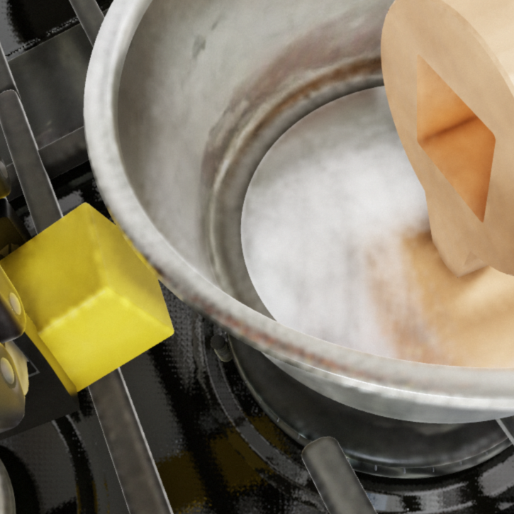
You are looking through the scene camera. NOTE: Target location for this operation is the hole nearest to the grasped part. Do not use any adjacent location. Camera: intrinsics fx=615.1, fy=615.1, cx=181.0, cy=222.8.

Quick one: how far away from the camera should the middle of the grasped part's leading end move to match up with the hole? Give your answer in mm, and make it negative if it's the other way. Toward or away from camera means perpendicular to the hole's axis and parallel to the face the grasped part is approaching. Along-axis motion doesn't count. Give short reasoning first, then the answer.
Leading end at (131,267), hole at (450,139)
Gap along the axis ≈ 79.0 mm
Pushed straight in, it lands at (446,131)
Its miss has a component of 0.2 px farther from the camera
Scale that way ≈ 1.72 px/mm
Offset = 0.2 / 1.72 = 0.1 mm
So: -0.1
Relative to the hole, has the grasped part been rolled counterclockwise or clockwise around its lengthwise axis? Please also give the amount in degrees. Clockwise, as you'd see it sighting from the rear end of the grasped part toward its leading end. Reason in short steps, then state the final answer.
Across its leading end, its midline runs from (119,226) to (144,313)
Matched to the hole, that would run from (118,225) to (145,313)
So it's rolled about 2° counterclockwise
So: Counterclockwise, 2°
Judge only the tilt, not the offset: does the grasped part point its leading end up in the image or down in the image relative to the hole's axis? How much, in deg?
Up, 9°
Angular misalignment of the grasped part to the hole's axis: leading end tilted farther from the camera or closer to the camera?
Closer
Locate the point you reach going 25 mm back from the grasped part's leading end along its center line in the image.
(50,319)
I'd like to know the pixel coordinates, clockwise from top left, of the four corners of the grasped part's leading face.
(85,198), (150,250), (177,334), (107,288)
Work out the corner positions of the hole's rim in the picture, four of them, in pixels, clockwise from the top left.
(417,51), (496,136), (483,224), (417,141)
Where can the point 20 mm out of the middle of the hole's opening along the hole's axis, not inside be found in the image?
(368,174)
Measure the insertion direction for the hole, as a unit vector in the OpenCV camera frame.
[0.92, -0.39, -0.06]
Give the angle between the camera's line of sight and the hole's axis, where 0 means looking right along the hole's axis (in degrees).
69°
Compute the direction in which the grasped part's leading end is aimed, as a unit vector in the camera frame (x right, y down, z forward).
[0.81, -0.53, -0.24]
